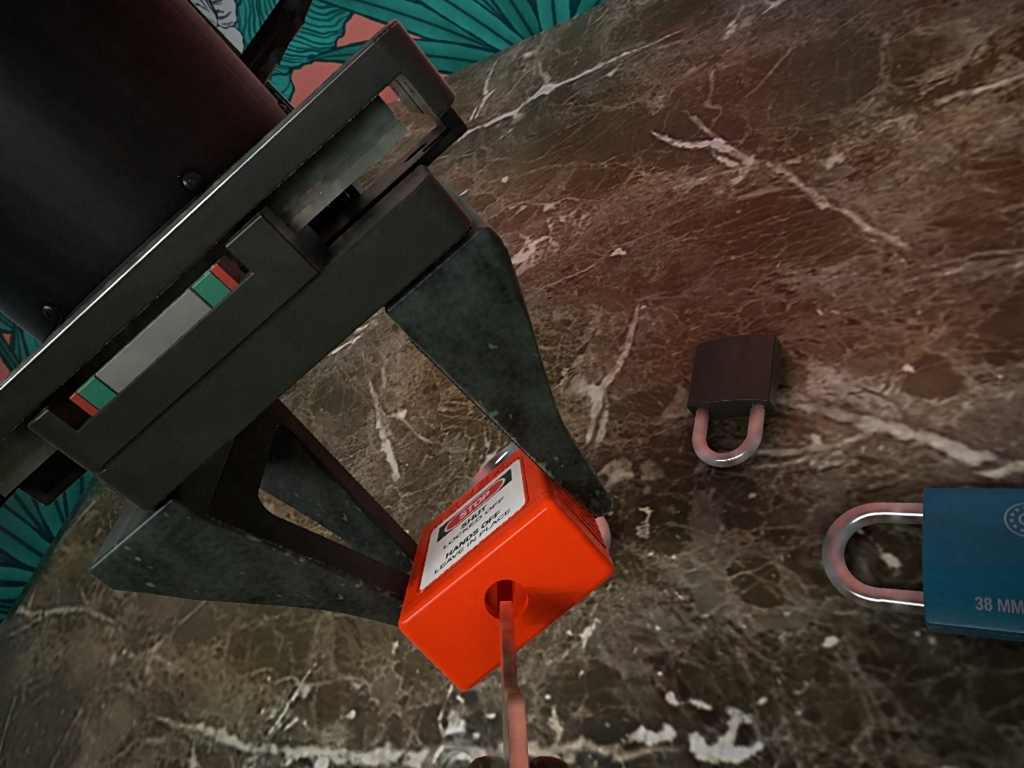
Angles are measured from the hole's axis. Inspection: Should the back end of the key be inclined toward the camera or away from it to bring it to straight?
The back end should be inclined 2° toward the camera.
